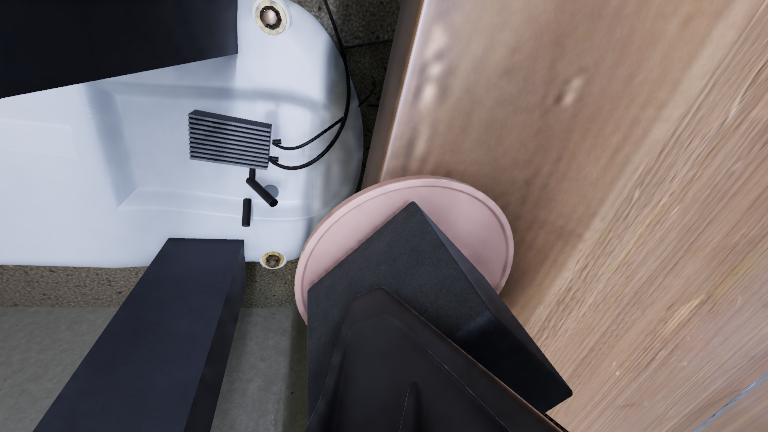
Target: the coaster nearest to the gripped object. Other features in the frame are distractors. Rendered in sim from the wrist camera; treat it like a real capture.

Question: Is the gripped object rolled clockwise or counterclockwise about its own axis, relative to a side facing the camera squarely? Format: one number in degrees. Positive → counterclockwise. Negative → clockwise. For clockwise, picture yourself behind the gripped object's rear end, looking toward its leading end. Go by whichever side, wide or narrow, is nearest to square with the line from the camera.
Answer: 22
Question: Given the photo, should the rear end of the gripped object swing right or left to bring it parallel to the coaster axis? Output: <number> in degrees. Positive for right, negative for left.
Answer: 0
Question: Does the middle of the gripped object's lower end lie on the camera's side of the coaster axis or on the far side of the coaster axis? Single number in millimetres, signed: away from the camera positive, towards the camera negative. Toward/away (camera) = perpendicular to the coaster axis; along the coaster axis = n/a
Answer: -5.7
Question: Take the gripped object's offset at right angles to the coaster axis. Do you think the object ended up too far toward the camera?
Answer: Yes
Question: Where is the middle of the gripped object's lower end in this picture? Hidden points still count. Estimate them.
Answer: (401, 282)
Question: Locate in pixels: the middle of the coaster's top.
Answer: (409, 280)
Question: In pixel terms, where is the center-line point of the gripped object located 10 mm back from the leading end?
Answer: (408, 300)
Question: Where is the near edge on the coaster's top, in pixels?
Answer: (375, 194)
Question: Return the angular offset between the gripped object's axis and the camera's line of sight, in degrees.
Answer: 45°
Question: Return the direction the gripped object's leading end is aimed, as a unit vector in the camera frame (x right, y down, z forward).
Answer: [-0.22, -0.48, 0.85]
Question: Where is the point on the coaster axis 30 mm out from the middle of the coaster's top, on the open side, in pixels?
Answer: (435, 340)
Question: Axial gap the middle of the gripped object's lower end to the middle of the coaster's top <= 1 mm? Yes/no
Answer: No
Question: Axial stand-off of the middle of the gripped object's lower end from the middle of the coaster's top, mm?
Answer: 4.6 mm
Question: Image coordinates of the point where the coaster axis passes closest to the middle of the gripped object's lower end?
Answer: (412, 288)
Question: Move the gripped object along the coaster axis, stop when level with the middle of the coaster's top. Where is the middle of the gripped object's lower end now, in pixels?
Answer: (398, 274)
